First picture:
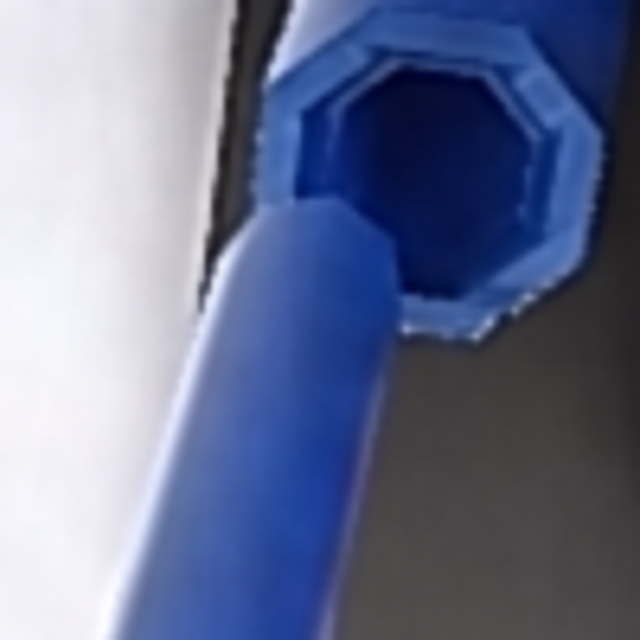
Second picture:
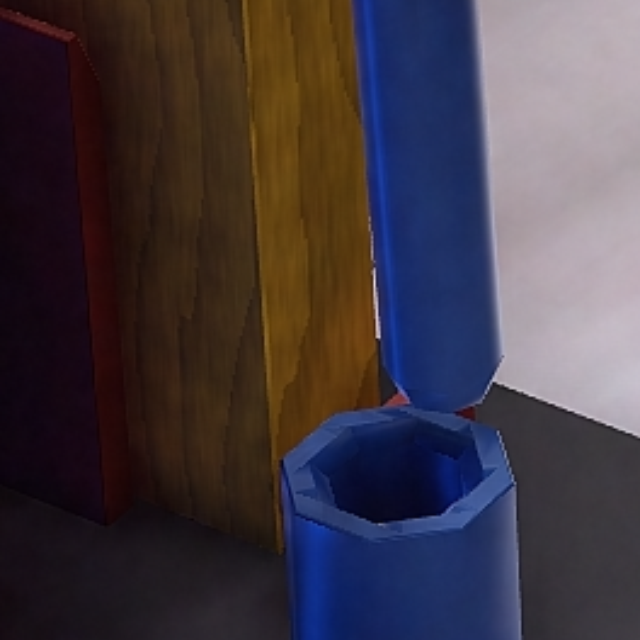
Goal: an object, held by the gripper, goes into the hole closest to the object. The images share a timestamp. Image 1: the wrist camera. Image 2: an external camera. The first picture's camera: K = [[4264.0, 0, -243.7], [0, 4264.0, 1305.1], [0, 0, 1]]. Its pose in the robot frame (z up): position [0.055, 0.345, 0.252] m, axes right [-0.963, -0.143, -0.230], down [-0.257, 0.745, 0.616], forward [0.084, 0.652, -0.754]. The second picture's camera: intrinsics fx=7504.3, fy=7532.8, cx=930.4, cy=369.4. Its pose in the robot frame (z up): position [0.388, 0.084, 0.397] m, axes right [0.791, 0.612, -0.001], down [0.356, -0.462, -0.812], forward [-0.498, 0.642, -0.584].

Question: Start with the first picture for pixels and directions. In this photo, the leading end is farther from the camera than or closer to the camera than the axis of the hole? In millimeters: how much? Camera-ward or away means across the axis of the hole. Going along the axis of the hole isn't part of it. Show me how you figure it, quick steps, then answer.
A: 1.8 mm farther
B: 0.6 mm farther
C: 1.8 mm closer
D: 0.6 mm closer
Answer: The first picture: leading end at (316, 259), hole at (424, 176)
The second picture: leading end at (446, 389), hole at (396, 470)
Let g be the gap along the axis, d the offset away from the first picture's camera, and s the offset to the right in the first picture
s ≈ -4.2 mm
In the first picture it looks 5.2 mm out along the axis: 0.41 g + 0.91 d + 0.02 s = 5.2
In the second picture it looks 6.2 mm out along the axis: 0.81 g + 0.42 d + 0.41 s = 6.2
Solving: g = 8.8 mm, d = 1.8 mm
Answer: A
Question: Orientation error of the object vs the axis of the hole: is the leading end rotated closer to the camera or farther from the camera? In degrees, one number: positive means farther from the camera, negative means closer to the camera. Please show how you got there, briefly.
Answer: If it were straight, the object would be seen about 26° from end-on
It's seen about 25° from end-on
Its back end leans 26 - 25 = 1° closer to the camera, so its leading end points farther from the camera
Answer: +1
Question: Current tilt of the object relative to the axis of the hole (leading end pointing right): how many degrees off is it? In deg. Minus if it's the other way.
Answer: -1
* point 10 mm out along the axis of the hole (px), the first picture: (402, 257)
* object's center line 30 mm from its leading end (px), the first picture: (246, 527)
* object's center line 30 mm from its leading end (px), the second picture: (420, 76)
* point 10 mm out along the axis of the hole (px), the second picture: (391, 369)
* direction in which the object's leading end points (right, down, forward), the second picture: [0.03, 0.81, 0.59]
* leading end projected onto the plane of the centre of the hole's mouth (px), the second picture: (450, 479)
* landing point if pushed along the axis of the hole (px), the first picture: (338, 187)
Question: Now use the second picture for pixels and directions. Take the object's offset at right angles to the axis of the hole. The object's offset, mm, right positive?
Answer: 4.3 mm
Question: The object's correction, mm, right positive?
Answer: -4.3 mm
